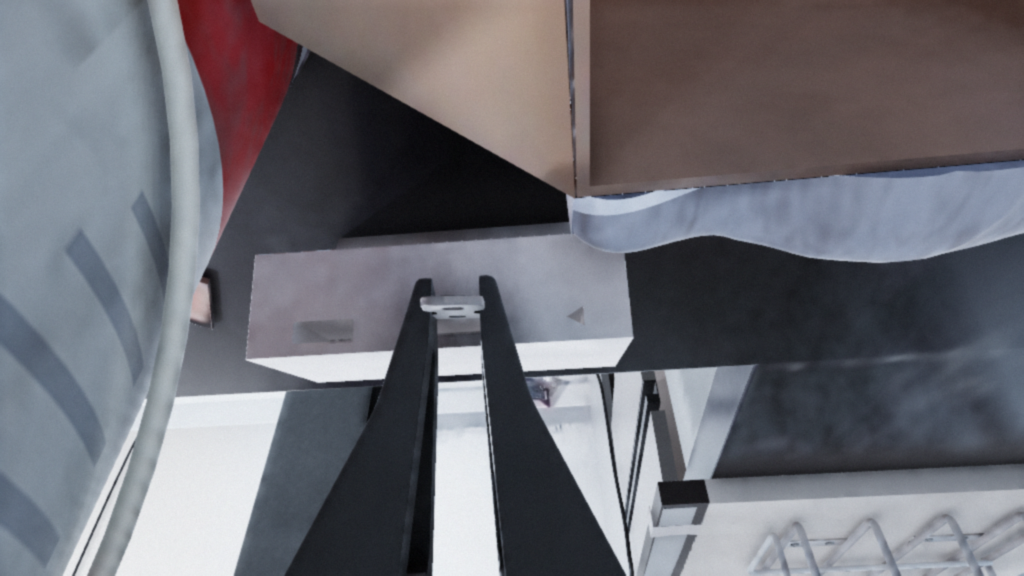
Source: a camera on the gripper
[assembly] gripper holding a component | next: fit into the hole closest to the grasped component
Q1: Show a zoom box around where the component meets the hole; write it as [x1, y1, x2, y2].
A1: [360, 190, 540, 370]
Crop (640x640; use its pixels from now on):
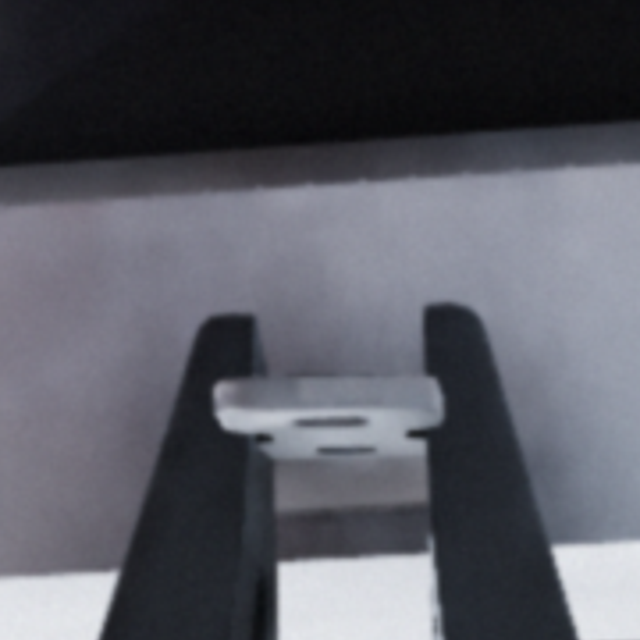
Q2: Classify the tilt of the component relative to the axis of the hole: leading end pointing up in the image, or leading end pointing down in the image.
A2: up
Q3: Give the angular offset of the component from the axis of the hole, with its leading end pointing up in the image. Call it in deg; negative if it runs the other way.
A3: +9.8
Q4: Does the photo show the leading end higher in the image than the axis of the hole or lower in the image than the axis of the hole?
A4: higher
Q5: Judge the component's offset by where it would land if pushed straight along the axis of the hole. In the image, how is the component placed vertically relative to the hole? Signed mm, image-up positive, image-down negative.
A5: +1.0 mm
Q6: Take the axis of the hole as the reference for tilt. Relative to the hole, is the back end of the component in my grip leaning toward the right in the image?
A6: Yes
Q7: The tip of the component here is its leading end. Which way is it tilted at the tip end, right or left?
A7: left
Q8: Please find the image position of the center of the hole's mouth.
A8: [315, 475]
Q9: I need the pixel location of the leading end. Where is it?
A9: [350, 444]
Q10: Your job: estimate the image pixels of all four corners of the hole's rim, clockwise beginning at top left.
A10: [205, 443], [426, 429], [428, 508], [205, 521]
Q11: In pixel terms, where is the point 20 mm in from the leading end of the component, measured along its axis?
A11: [339, 421]
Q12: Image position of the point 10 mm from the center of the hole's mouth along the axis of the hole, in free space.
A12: [288, 441]
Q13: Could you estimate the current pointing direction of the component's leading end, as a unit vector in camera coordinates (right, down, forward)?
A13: [-0.06, 0.11, 0.99]
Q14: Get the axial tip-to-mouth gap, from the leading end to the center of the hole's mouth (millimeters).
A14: 4.7
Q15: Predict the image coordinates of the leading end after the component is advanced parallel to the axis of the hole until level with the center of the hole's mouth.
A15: [361, 460]
